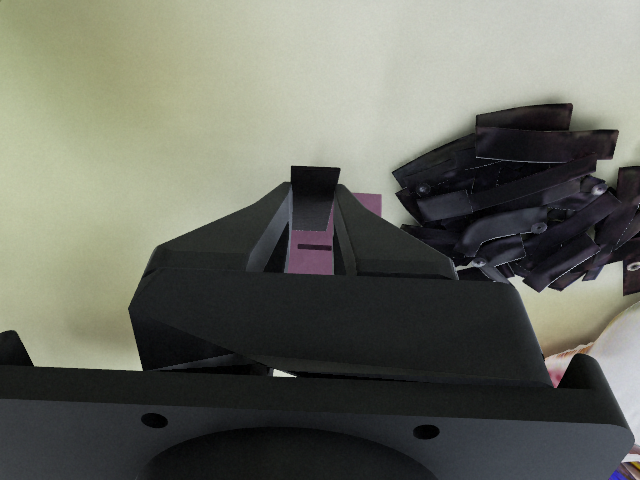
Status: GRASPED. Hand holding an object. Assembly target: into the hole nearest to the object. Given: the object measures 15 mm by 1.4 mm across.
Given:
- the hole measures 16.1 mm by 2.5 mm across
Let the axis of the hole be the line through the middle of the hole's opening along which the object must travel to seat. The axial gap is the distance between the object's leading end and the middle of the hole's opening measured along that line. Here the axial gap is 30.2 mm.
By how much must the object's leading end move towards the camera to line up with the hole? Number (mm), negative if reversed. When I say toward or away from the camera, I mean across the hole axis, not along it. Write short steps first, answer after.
Leading end at (308, 229), hole at (314, 247)
Gap along the axis ≈ 30.2 mm
Pushed straight in, it lands at (306, 250)
Its miss has a component of 3.8 px closer to the camera
Scale that way ≈ 2.08 px/mm
Offset = 3.8 / 2.08 = 1.8 mm
Answer: -1.8
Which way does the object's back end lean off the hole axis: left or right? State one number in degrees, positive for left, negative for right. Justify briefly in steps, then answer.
Leading end at (308, 229)
50 mm back along its center line: (314, 179)
If it were straight, that would be at (311, 178)
The difference has a component of 2.6 px right
At about 3.2 px/mm, that's 2.6 / 3.2 = 0.8 mm
Its back end leans asin(0.8 / 50) = 1° that way, so its leading end points left
Answer: -1
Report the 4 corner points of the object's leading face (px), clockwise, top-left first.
(289, 227), (326, 228), (326, 231), (289, 230)
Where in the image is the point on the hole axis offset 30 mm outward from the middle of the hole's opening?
(317, 226)
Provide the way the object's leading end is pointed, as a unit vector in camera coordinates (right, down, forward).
[-0.06, 0.30, 0.95]
